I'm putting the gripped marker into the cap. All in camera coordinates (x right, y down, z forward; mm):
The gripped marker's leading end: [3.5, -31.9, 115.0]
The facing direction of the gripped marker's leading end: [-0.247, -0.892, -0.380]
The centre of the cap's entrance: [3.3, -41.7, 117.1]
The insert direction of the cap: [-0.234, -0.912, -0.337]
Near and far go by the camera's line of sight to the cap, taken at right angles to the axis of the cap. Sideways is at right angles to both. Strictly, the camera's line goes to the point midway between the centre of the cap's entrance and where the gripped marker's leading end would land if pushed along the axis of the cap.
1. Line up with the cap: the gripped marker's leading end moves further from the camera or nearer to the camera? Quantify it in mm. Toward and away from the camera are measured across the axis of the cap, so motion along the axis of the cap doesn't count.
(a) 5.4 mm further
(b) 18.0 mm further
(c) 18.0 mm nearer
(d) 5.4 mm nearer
a
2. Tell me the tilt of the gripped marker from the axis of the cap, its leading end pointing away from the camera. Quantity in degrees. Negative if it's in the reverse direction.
-3
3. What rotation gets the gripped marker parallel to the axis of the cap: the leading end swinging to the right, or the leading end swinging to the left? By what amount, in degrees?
right, 1°
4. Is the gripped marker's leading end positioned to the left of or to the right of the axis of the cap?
left
